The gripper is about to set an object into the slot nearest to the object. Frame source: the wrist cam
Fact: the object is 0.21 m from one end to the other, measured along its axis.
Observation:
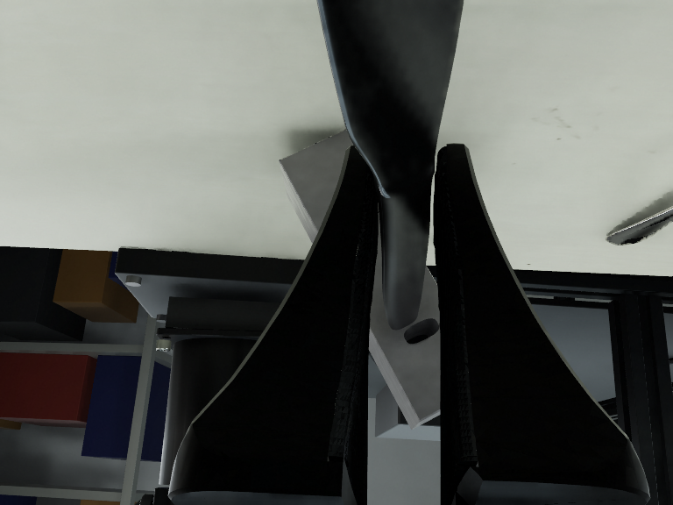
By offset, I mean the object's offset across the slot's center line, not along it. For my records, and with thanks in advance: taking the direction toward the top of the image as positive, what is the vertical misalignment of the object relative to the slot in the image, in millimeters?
+2 mm
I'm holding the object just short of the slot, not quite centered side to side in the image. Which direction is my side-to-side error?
Leftward.
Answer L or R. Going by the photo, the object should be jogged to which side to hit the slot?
R
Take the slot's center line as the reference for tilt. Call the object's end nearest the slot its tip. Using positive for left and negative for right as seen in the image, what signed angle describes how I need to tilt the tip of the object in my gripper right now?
4°
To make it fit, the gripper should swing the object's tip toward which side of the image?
Left
